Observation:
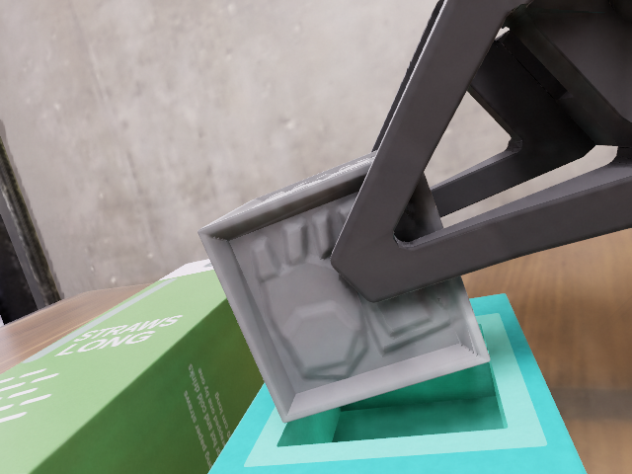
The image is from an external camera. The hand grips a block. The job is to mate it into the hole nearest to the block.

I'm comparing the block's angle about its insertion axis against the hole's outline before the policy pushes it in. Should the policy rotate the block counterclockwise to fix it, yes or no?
No.
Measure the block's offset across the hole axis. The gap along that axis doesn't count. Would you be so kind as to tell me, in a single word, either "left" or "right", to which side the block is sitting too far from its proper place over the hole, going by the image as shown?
left
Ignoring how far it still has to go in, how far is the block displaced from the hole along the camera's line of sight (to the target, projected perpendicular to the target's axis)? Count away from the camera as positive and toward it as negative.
+7.9 mm
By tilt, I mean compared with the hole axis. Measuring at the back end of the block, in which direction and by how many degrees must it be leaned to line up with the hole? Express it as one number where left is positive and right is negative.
-7°
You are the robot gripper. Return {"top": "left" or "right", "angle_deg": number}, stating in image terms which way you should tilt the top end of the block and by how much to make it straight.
{"top": "right", "angle_deg": 7}
